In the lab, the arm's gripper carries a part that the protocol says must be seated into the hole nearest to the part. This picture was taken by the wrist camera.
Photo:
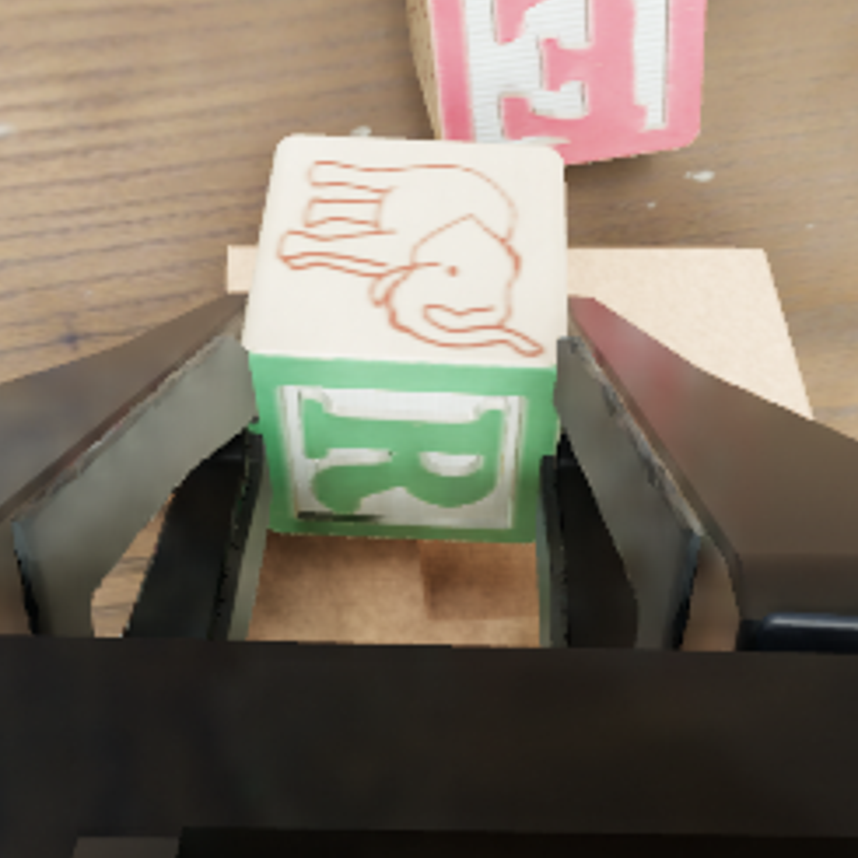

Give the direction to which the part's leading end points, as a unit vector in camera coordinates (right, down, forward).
[-0.03, 0.64, 0.77]

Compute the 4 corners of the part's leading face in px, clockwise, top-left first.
(296, 323), (541, 334), (542, 547), (264, 535)

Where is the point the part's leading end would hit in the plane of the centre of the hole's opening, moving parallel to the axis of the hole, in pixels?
(401, 468)

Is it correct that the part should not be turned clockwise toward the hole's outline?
Yes

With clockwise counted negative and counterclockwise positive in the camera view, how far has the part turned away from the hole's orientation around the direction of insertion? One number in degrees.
-9°

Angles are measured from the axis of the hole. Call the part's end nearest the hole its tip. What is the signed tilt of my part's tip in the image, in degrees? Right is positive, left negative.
9°

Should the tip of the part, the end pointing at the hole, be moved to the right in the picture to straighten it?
No

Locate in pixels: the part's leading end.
(411, 428)

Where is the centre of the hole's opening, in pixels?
(540, 494)

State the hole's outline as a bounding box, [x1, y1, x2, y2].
[401, 382, 688, 622]

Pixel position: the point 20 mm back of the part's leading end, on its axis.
(411, 310)

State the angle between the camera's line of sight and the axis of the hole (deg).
30

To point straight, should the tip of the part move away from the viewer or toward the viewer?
away

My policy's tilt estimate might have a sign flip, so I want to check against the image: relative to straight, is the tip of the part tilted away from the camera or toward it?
The tip is tilted toward the camera.

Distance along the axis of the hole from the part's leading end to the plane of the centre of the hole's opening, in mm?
9.9 mm

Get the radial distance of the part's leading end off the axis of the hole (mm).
17.1
